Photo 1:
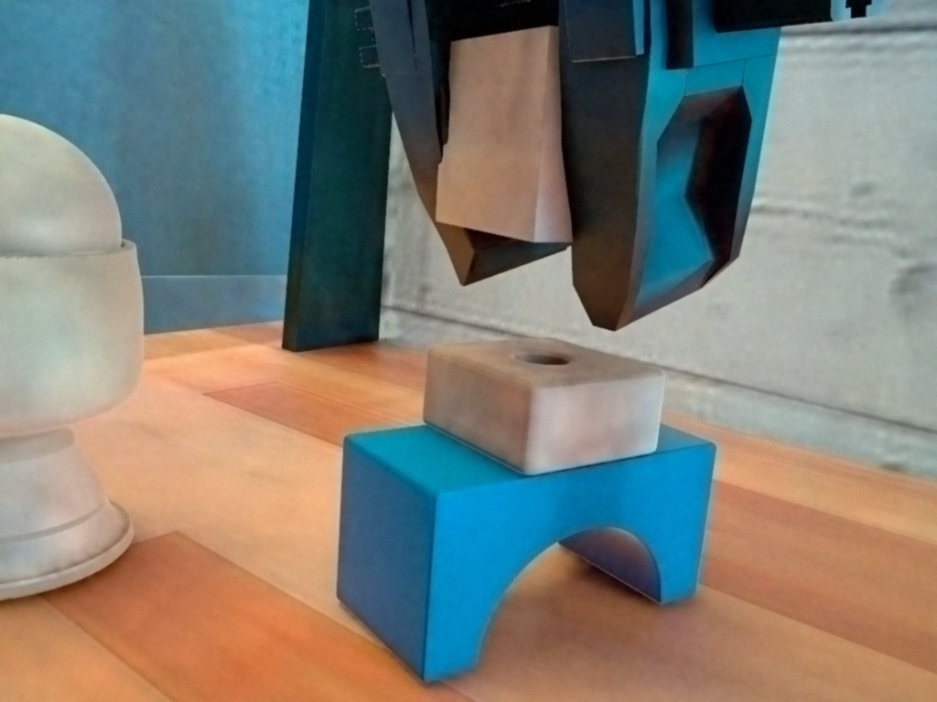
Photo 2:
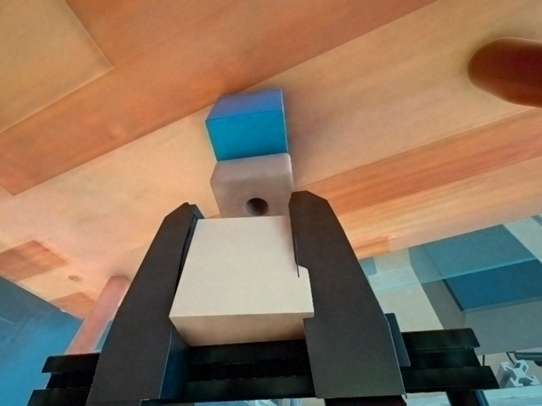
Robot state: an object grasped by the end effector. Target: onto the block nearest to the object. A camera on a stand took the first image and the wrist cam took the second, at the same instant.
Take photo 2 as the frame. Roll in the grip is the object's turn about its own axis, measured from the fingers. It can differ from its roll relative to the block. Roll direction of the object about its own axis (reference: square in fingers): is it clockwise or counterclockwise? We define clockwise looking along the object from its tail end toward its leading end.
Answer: clockwise

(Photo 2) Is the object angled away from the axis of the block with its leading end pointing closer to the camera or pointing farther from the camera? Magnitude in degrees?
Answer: closer, 1.2°

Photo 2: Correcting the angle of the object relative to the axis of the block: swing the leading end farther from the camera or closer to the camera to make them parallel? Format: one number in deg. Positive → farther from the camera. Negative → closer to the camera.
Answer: +1.2

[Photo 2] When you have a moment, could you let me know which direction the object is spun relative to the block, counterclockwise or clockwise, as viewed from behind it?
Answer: Clockwise

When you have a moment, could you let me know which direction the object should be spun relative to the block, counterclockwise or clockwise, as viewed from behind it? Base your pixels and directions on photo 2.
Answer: Counterclockwise

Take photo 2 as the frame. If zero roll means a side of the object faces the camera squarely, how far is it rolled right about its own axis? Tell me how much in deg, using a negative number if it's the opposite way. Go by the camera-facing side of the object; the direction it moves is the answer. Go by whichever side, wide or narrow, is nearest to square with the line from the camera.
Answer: -7.3
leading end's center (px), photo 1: [555, 231]
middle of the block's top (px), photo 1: [544, 356]
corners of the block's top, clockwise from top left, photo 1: [421, 343], [551, 334], [672, 371], [534, 386]
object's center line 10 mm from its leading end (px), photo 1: [560, 168]
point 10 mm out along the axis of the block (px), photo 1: [549, 297]
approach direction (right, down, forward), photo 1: [-0.07, 0.98, 0.20]
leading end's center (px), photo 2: [253, 249]
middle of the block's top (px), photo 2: [256, 207]
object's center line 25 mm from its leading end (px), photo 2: [249, 327]
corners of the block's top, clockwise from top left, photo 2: [207, 180], [291, 170], [298, 230], [227, 237]
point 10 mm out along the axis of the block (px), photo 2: [255, 225]
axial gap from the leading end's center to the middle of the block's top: 20.9 mm
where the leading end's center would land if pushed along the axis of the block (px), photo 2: [256, 207]
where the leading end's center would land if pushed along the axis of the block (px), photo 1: [543, 356]

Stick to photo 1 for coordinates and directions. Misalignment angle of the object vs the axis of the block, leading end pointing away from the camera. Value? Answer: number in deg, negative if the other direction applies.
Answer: +1.4

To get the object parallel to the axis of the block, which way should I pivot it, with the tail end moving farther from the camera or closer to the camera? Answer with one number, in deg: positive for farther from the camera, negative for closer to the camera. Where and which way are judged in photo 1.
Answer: +1.4
